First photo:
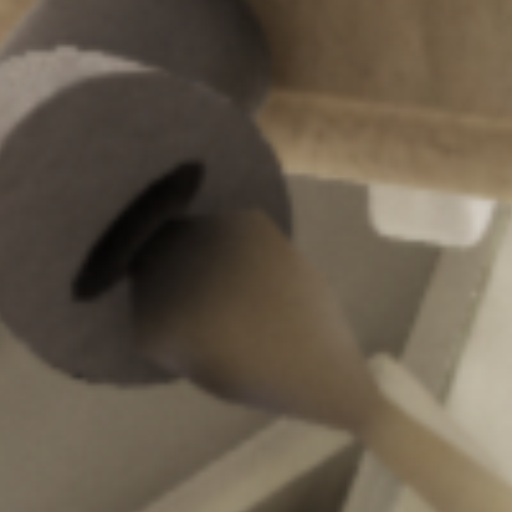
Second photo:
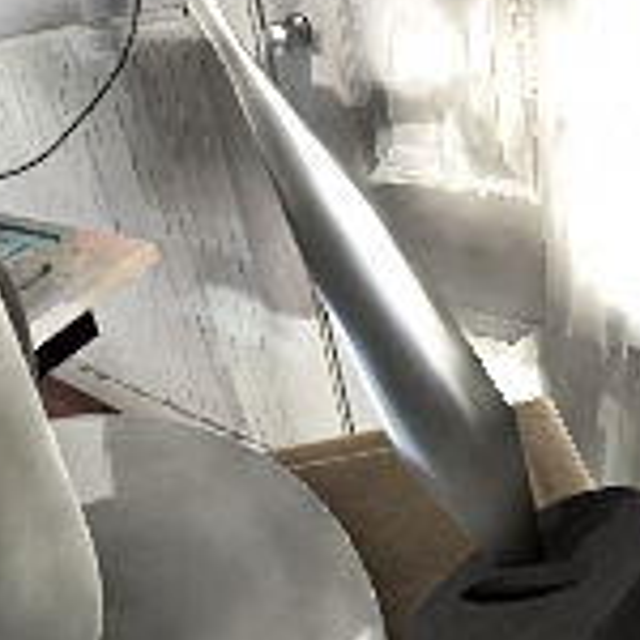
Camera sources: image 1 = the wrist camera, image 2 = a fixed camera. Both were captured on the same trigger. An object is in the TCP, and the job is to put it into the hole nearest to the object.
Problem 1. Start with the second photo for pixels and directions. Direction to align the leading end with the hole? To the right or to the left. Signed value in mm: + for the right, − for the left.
-1

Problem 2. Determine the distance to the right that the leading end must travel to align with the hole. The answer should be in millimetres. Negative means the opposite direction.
-1

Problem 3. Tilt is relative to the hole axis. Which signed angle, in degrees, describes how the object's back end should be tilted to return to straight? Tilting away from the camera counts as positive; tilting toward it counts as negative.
-4.4°

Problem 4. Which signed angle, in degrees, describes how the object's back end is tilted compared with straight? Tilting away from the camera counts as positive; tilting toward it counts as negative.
+4.4°

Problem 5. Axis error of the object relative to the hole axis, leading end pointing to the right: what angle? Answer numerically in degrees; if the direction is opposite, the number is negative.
-6.7
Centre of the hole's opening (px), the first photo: [138, 230]
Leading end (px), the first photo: [152, 243]
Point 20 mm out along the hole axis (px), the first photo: [176, 255]
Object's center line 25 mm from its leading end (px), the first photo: [226, 302]
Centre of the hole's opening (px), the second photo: [520, 585]
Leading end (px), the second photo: [521, 564]
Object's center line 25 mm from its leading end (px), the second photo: [407, 356]
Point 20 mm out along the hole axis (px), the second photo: [411, 434]
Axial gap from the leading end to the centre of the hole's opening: 1 mm
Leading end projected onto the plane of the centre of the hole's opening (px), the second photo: [528, 574]
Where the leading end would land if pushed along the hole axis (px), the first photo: [149, 241]

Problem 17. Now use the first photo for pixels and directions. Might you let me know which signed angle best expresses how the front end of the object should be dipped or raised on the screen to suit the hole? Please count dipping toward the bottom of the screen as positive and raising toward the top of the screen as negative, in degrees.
+6.1°

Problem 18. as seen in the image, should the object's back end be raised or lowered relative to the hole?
it should be raised.
